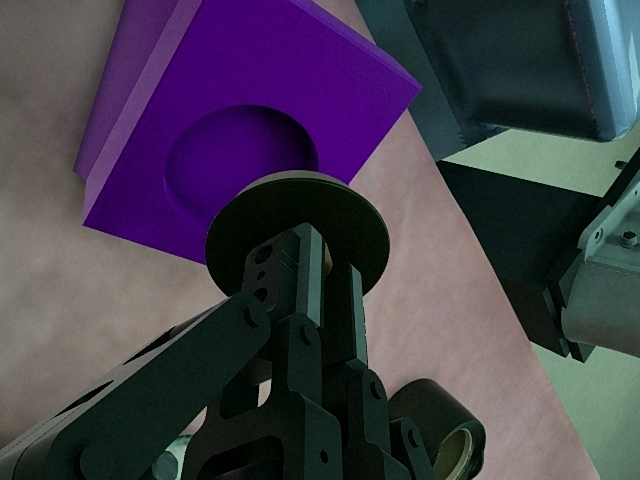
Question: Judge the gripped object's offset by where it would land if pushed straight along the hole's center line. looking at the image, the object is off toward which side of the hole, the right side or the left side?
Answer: the right side
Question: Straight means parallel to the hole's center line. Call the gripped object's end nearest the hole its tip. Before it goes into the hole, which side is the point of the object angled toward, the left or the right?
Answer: It's angled toward the right.
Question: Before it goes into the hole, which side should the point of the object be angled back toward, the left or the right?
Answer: It should be angled back toward the left.
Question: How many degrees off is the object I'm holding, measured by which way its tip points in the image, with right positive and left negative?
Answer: 12°
